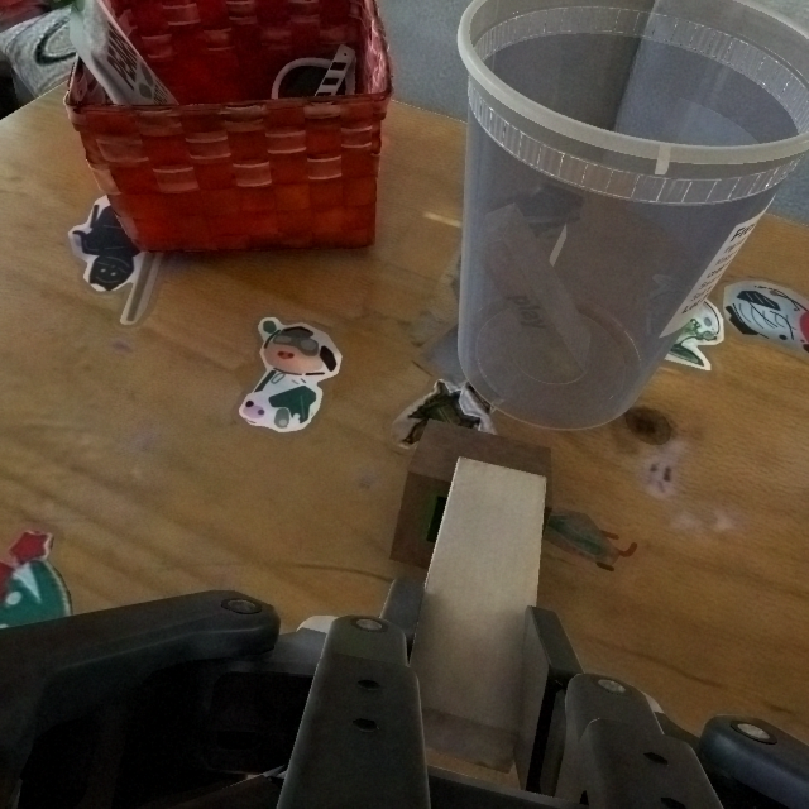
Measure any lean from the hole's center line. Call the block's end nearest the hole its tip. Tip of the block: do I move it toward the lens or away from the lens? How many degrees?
Away from the lens, 13.3°
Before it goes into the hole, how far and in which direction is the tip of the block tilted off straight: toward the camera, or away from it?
13.3° toward the camera
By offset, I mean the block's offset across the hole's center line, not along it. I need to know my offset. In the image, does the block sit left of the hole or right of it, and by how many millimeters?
Right of it, 5 mm
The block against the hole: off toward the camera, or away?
toward the camera
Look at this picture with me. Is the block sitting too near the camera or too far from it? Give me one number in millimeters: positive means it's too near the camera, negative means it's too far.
+18 mm
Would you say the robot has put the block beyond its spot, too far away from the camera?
No
